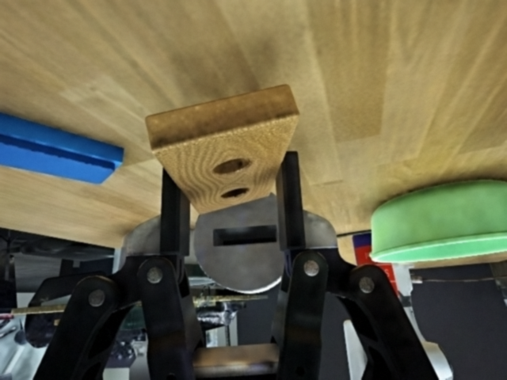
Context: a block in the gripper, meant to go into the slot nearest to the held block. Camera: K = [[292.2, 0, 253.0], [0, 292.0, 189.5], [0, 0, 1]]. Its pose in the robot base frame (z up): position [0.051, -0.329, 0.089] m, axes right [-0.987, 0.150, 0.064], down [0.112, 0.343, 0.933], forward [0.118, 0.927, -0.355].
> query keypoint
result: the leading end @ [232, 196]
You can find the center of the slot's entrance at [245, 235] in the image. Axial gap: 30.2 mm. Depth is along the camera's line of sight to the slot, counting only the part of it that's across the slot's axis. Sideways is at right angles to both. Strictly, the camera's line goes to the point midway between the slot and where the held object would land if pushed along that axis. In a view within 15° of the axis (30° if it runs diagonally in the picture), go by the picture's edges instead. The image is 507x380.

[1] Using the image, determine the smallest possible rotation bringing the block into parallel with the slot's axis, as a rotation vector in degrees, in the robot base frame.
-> [6, -1, 6]
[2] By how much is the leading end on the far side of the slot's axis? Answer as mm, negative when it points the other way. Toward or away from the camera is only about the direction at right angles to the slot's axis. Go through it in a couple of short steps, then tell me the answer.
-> Leading end at [232, 196], slot at [245, 235]
Gap along the axis ≈ 30.2 mm
Pushed straight in, it lands at [238, 212]
Its miss has a component of 24.2 px away from the camera
Scale that way ≈ 1.51 px/mm
Offset = 24.2 / 1.51 = 16.0 mm
Answer: 16.0
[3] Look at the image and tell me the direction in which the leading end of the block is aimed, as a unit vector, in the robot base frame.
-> [0.18, 0.98, -0.10]
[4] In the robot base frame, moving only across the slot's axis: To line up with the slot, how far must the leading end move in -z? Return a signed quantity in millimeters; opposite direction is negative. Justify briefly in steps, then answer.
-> Move right ≈ -1.6 mm, along [-0.94, 0.08, -0.32]
Move away from the camera ≈ -16.0 mm, along [0.32, -0.03, -0.95]
z: -1.6 × -0.32 + -16.0 × -0.95 = 15.7 mm
Answer: -15.7
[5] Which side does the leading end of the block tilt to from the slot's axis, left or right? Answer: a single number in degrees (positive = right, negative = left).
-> -3
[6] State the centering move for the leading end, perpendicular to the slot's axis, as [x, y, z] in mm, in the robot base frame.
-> [-3.6, 0.3, 15.7]
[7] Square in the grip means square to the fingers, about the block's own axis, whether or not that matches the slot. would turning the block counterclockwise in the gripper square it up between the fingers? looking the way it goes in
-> no
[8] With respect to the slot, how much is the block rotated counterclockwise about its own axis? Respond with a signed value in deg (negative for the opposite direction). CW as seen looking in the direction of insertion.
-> 13
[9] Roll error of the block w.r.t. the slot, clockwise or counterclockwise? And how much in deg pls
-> counterclockwise, 13 degrees
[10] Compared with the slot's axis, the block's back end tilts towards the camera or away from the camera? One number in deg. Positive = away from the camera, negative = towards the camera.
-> -7
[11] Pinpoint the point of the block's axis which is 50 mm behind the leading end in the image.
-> [229, 166]
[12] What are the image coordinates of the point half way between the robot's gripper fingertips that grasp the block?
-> [232, 158]
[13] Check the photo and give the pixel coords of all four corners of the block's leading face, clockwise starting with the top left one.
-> [194, 197], [264, 178], [269, 196], [199, 215]
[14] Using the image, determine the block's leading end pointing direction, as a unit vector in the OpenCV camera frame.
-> [-0.04, 0.26, 0.96]
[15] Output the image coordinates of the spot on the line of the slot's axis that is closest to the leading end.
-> [240, 223]
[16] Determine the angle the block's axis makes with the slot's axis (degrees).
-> 8 degrees
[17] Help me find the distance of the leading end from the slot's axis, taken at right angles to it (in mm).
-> 16.1 mm
